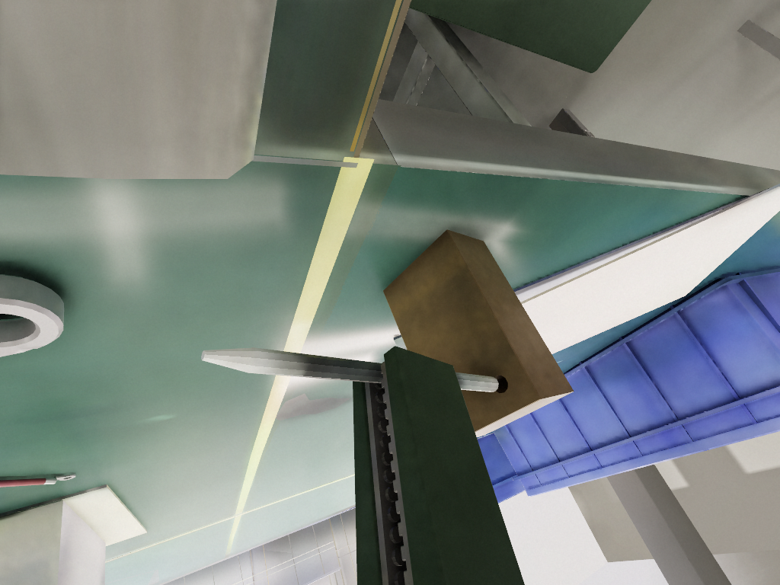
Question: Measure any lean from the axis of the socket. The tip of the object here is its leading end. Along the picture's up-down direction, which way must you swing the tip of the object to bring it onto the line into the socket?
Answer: Upward
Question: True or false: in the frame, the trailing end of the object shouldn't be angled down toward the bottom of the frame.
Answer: False
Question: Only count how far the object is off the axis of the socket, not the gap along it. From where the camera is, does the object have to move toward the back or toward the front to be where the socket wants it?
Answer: front
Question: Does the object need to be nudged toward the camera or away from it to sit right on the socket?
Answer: Toward it
